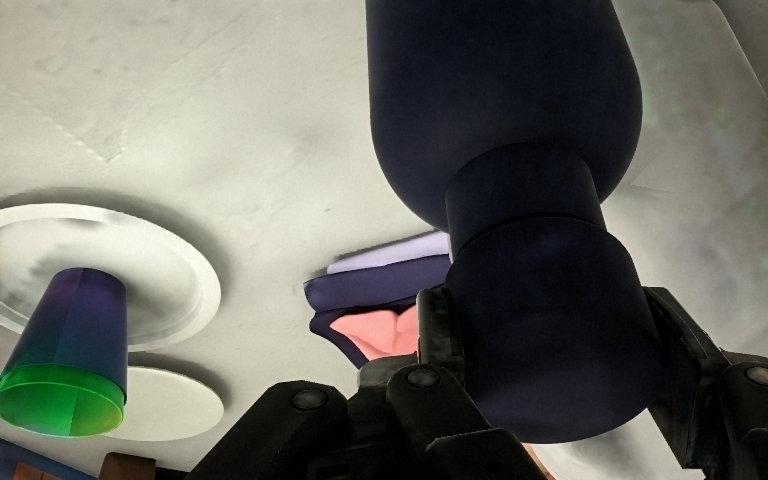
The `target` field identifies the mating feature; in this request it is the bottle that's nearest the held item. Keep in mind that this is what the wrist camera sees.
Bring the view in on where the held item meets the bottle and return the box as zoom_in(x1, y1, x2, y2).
zoom_in(360, 120, 710, 470)
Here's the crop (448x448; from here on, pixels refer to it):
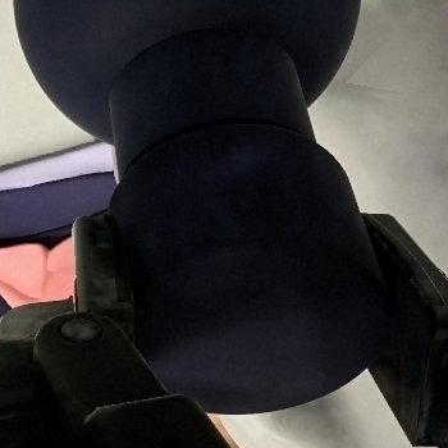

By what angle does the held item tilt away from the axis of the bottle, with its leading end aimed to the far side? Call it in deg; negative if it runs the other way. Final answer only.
10

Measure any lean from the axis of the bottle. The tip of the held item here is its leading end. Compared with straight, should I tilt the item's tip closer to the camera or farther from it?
Closer to the camera.

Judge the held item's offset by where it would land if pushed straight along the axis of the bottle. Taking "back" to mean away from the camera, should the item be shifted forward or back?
back

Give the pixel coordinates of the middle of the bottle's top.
[219, 182]

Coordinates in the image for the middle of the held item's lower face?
[226, 213]

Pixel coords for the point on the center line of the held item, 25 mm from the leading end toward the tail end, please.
[250, 328]

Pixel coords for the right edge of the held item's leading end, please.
[351, 191]

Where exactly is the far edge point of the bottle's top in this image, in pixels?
[230, 235]

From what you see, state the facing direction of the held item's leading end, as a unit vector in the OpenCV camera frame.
[0.00, -0.67, 0.74]

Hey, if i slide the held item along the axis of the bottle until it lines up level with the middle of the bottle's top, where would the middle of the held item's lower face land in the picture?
[219, 175]
